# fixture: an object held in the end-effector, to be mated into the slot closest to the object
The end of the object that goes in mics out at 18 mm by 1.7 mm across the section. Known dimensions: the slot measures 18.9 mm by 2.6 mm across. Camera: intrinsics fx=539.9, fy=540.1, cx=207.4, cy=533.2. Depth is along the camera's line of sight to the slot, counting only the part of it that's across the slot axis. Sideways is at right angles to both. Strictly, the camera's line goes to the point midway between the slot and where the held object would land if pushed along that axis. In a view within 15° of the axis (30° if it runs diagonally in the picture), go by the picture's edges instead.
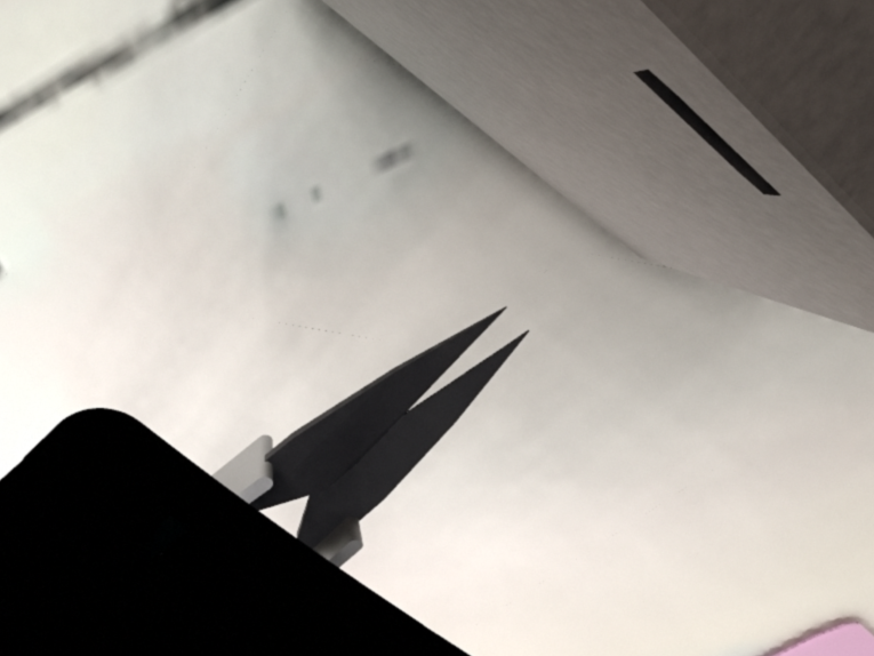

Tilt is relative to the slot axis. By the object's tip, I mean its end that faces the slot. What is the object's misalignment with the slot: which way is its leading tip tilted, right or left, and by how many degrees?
Right, 12 degrees

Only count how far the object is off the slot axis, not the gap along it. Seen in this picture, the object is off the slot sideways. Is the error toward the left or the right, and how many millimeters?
Toward the left, 2.3 mm

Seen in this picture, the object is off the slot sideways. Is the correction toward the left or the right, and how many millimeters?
Toward the right, 2.3 mm
